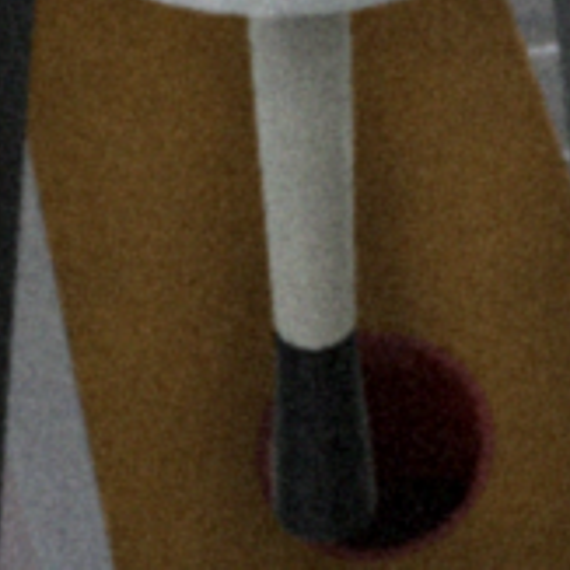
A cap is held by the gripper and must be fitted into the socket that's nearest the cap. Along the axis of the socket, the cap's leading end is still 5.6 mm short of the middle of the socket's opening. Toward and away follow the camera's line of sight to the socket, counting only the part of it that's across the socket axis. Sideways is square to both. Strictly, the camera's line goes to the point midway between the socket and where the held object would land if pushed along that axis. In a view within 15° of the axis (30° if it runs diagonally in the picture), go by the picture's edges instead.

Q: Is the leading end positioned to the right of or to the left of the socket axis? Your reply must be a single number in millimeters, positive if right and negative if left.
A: -3.2

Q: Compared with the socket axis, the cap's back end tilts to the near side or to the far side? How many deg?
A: Far side, 22.7 deg

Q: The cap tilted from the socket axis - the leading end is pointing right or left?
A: Left

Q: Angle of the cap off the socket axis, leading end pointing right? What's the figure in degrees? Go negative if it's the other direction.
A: -15.5

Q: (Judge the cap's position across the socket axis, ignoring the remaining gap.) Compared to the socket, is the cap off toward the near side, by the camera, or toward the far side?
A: Toward the near side, 4.6 mm.

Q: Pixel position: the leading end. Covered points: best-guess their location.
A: (324, 509)

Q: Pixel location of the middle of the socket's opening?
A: (374, 443)

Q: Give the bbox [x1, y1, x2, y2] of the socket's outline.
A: [267, 342, 481, 549]

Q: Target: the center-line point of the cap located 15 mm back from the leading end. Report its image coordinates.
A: (310, 230)

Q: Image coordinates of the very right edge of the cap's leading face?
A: (374, 499)

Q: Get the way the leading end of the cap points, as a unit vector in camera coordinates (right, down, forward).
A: [0.04, 0.91, 0.42]

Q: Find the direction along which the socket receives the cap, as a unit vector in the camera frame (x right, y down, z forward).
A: [0.18, 0.62, 0.76]

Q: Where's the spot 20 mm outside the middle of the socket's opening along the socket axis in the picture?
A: (297, 244)

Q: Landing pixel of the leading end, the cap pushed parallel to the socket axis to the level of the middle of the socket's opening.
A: (346, 557)
